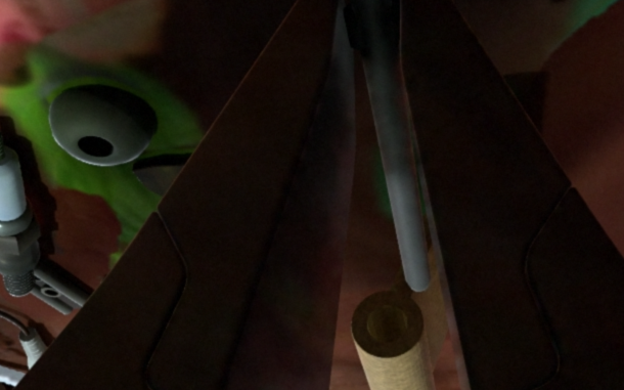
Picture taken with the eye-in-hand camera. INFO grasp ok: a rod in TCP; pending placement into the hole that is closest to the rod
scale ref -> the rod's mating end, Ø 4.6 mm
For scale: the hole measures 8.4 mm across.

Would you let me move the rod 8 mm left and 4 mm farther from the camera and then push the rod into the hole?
Yes. It's already straight, so go ahead.
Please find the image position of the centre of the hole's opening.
(387, 323)
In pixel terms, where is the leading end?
(419, 286)
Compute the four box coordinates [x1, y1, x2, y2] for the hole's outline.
[366, 305, 407, 342]
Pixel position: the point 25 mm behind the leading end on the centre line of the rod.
(407, 215)
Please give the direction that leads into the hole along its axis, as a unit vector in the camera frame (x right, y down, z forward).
[0.16, 0.58, 0.80]
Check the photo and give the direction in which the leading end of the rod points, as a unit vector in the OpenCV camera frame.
[0.17, 0.57, 0.80]
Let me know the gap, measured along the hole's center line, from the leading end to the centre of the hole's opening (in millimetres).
21
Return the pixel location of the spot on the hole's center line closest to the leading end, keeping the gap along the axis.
(375, 275)
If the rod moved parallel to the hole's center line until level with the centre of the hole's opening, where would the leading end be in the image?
(427, 333)
